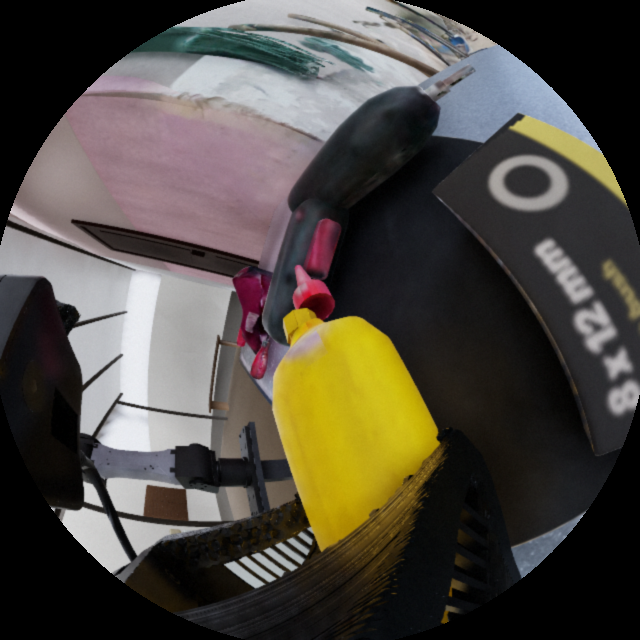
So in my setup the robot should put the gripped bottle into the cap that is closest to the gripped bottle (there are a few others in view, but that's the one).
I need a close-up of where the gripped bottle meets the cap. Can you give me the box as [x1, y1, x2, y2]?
[190, 280, 350, 440]
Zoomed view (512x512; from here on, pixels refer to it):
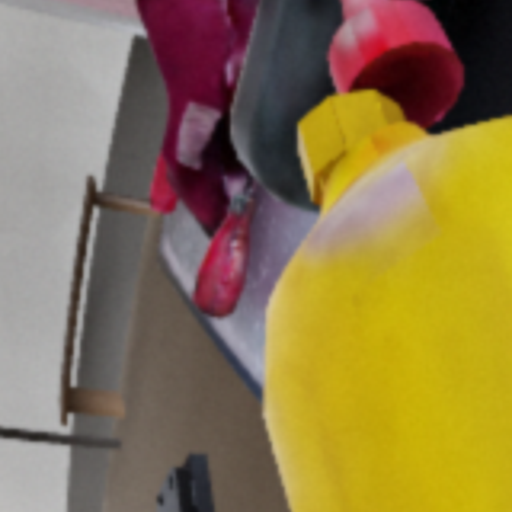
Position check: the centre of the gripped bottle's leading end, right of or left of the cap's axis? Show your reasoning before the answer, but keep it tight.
Leading end at (348, 127), cap at (404, 92)
Gap along the axis ≈ 7.4 mm
Pushed straight in, it lands at (335, 91)
Its miss has a component of 63.7 px left
Scale that way ≈ 6.77 px/mm
Offset = 63.7 / 6.77 = 9.4 mm
Answer: Left
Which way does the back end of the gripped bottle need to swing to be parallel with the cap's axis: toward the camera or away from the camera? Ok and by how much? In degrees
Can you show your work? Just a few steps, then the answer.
If it were straight, the gripped bottle would be seen about 48° from end-on
It's seen about 52° from end-on
Its back end leans 52 - 48 = 4° away from the camera, so its leading end points toward the camera
Answer: Toward, 4 degrees
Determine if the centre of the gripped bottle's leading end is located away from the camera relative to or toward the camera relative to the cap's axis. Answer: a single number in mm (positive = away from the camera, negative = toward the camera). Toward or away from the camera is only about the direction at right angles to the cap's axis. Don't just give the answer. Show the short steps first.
Leading end at (348, 127), cap at (404, 92)
Gap along the axis ≈ 7.4 mm
Pushed straight in, it lands at (335, 91)
Its miss has a component of 27.0 px toward the camera
Scale that way ≈ 4.69 px/mm
Offset = 27.0 / 4.69 = 5.8 mm
Answer: -5.8
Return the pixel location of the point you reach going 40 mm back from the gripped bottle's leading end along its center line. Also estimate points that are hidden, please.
(445, 398)
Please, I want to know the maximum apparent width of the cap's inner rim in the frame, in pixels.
110 px
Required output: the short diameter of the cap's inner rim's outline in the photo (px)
75 px
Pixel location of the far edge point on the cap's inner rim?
(416, 127)
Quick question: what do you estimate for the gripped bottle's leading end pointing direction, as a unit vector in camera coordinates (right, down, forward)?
[-0.32, -0.75, 0.58]
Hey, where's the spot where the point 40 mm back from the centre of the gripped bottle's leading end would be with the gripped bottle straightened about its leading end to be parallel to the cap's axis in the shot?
(444, 390)
